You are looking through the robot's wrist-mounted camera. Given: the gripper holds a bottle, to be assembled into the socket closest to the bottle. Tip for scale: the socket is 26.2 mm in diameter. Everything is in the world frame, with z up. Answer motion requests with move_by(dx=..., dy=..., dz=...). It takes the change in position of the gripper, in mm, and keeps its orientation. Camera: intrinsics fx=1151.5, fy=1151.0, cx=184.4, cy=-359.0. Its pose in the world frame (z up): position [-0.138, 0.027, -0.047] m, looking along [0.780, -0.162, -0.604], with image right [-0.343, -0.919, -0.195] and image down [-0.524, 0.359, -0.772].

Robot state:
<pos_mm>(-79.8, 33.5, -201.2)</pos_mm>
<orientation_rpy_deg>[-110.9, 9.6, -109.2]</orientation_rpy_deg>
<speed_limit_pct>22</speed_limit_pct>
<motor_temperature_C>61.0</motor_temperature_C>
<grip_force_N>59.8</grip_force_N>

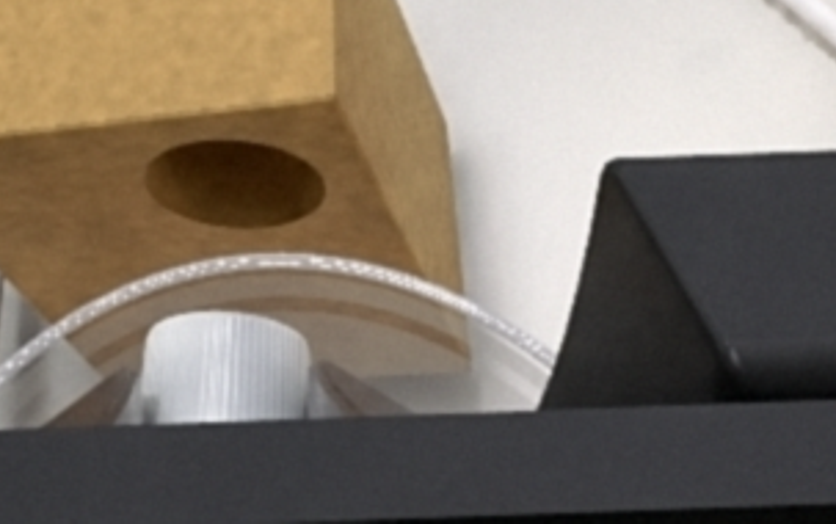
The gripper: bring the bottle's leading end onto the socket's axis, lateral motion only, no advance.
move_by(dx=0.2, dy=0.4, dz=-1.7)

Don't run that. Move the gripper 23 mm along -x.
move_by(dx=-23.0, dy=0.0, dz=0.0)
